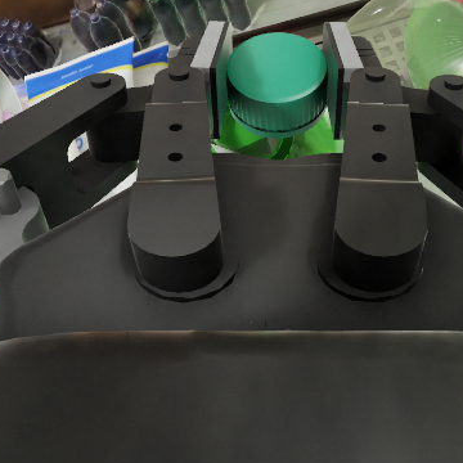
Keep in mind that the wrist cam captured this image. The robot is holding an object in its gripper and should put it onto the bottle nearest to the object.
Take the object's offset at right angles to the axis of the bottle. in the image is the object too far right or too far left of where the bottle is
too far right

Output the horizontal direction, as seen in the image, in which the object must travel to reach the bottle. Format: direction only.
left

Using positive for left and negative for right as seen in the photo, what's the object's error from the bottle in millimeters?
-13.7 mm

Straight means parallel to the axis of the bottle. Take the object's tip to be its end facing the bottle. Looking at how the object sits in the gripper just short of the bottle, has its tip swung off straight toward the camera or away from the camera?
Its tip has swung 10° toward the camera.

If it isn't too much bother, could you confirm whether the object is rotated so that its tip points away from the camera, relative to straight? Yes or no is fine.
No

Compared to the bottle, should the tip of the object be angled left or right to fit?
Right.
